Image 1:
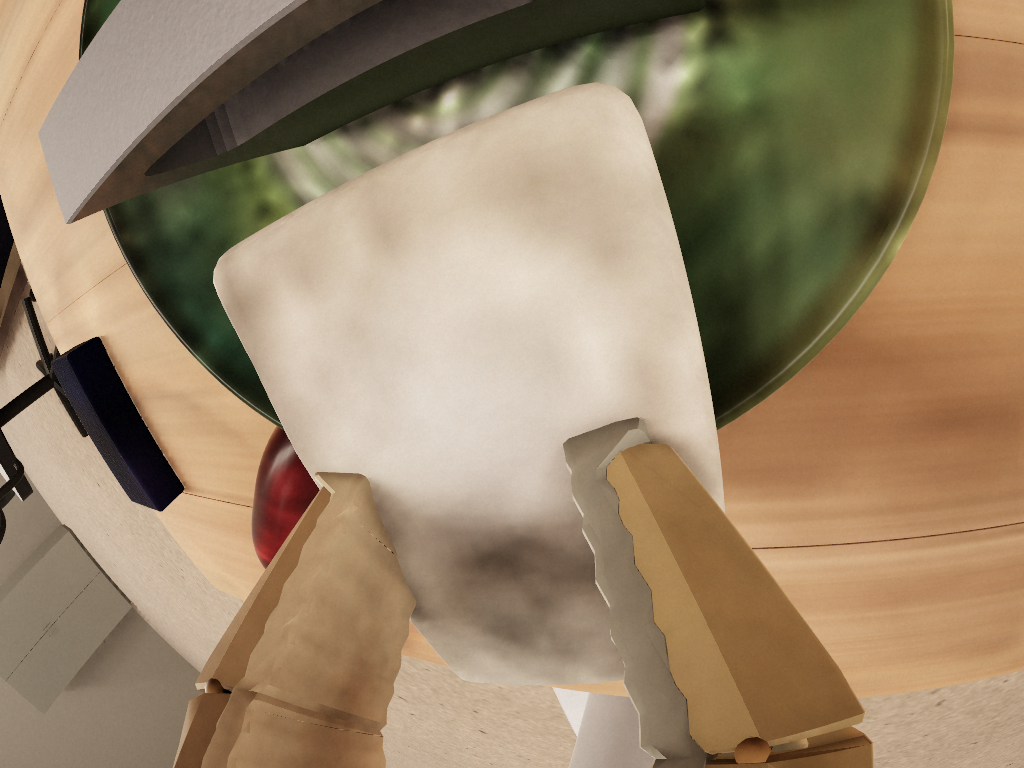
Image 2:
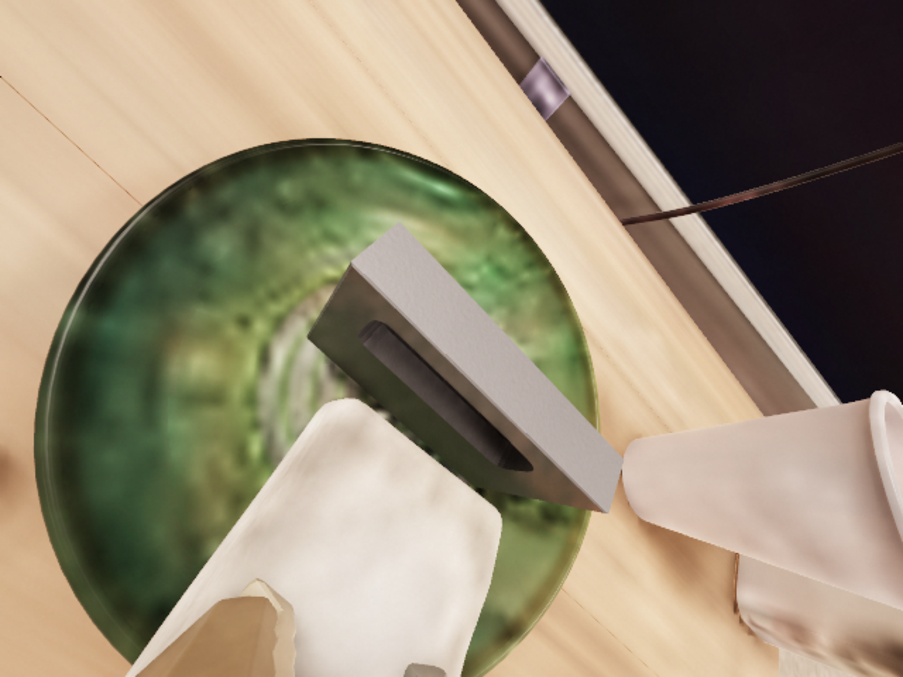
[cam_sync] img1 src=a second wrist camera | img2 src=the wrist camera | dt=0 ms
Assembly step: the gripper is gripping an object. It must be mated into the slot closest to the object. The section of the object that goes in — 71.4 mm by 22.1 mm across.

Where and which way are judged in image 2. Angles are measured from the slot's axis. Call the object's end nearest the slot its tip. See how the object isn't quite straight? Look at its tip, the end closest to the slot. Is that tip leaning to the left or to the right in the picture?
Left
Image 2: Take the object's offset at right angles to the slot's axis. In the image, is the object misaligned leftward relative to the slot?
No
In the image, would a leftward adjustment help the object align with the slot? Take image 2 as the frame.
Yes
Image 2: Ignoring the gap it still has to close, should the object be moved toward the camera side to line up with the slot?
Yes
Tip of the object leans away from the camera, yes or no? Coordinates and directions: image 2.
Yes
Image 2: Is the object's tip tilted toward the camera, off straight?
No.
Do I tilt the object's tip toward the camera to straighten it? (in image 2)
Yes.
